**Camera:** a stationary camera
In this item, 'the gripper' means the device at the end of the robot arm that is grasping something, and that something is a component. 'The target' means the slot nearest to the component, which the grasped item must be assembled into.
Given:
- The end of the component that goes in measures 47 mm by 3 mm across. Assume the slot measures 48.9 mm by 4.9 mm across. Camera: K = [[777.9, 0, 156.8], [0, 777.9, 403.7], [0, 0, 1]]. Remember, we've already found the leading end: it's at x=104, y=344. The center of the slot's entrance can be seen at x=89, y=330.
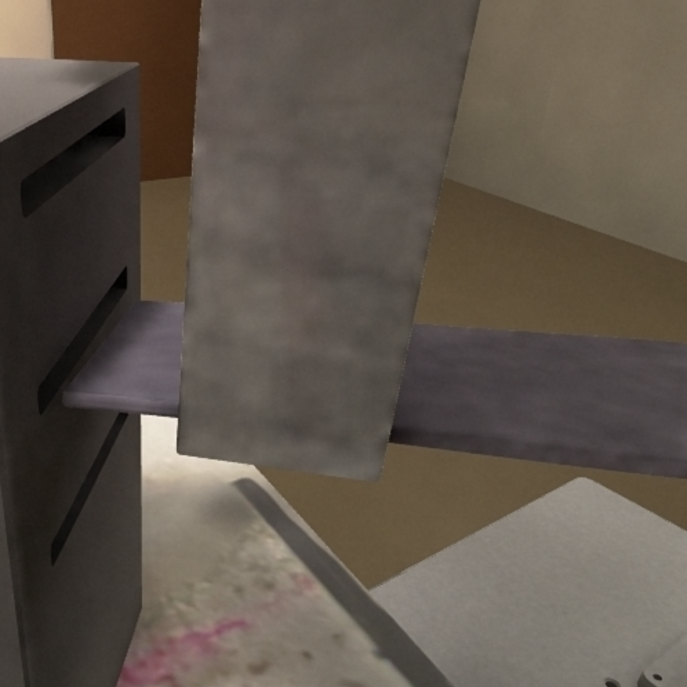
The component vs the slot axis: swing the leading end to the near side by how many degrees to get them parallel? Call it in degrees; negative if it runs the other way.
-2

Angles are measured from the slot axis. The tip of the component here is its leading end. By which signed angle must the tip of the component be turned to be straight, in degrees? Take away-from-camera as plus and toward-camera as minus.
+2°

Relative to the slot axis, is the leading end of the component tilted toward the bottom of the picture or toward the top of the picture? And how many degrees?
down, 1°

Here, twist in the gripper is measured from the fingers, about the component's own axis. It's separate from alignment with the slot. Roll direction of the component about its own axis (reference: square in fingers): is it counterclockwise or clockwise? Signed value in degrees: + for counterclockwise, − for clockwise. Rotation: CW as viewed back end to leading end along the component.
-1

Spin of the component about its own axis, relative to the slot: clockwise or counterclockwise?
clockwise

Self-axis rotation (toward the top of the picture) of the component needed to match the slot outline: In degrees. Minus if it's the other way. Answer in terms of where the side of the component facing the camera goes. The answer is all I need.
-7

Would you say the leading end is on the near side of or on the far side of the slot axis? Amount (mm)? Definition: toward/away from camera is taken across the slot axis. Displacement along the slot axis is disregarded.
near side, 0.8 mm

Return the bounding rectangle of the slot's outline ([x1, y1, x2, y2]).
[36, 263, 127, 418]

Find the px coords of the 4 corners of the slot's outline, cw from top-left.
x=127, y=263, x=127, y=288, x=39, y=418, x=36, y=388

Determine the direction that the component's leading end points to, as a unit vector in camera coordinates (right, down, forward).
[-0.98, -0.11, 0.16]

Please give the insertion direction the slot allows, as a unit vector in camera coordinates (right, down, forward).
[-0.98, -0.12, 0.19]

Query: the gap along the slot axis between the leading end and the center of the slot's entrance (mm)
2.9 mm

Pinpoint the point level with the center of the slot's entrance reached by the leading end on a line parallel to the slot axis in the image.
x=87, y=342

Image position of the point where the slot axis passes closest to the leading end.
x=106, y=331

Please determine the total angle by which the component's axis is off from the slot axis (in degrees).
2°
